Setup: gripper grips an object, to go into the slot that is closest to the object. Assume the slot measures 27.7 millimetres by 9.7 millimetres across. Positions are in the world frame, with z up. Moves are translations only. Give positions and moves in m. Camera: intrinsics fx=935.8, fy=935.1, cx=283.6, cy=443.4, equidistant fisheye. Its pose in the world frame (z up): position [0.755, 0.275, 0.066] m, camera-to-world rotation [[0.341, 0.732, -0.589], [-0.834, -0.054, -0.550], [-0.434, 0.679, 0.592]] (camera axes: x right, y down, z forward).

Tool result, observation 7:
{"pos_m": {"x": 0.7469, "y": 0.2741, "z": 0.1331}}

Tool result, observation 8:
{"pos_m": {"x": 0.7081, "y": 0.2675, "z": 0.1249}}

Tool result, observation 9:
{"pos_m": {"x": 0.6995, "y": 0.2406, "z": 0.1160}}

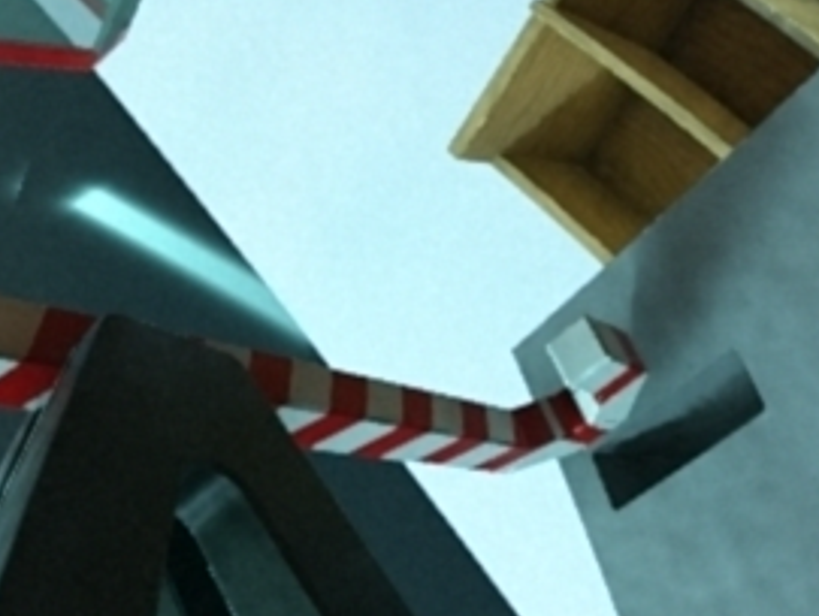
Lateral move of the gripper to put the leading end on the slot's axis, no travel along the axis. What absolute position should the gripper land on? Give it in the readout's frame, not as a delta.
{"x": 0.7074, "y": 0.2406, "z": 0.1109}
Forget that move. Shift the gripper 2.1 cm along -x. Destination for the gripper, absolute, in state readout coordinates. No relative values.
{"x": 0.6785, "y": 0.2406, "z": 0.1160}
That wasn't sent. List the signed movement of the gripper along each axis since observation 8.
{"x": -0.0086, "y": -0.0269, "z": -0.0089}
